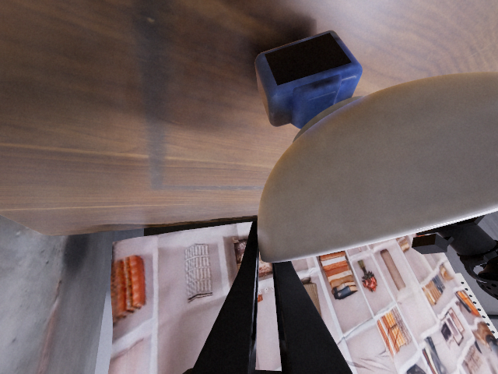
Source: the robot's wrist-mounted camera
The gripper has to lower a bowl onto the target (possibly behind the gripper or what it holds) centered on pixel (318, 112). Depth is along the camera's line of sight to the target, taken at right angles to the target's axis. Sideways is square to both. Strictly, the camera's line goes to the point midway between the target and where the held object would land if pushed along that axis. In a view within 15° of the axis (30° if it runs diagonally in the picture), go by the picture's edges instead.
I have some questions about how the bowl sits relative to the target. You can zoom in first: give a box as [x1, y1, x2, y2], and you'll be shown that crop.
[250, 20, 470, 240]
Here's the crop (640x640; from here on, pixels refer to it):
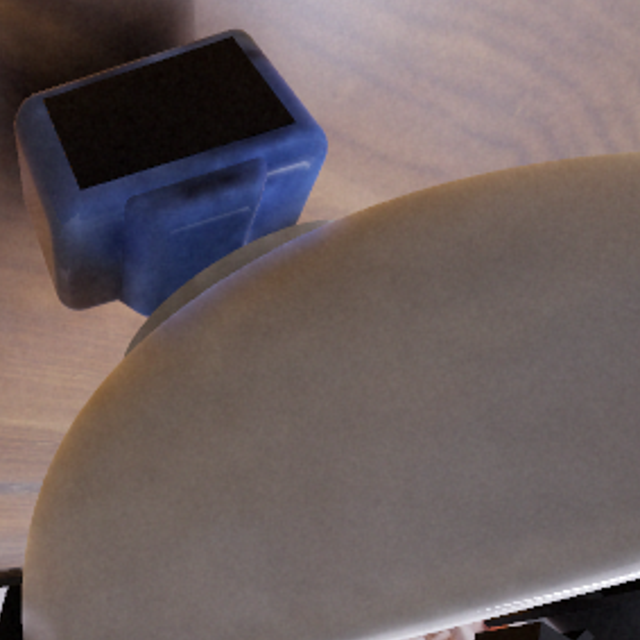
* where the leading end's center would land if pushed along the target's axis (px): (208, 276)
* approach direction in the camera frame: [-0.21, -0.89, 0.41]
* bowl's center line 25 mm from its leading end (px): (285, 411)
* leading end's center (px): (232, 321)
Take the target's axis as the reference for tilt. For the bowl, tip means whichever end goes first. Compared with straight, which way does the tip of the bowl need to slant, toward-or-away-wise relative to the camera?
Away from the camera
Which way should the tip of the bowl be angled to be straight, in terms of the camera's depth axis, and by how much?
Away from the camera, 7°
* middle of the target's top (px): (199, 267)
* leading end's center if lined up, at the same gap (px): (224, 313)
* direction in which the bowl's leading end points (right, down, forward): [-0.30, -0.89, 0.33]
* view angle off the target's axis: 52°
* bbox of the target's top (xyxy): [148, 197, 264, 322]
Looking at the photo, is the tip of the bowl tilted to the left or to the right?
To the left.
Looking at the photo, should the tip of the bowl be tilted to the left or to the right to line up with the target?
To the right.
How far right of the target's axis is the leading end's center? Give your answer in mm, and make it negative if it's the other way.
1
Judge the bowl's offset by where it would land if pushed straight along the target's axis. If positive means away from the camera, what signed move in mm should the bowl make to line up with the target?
-5 mm
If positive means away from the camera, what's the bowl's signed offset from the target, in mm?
+5 mm
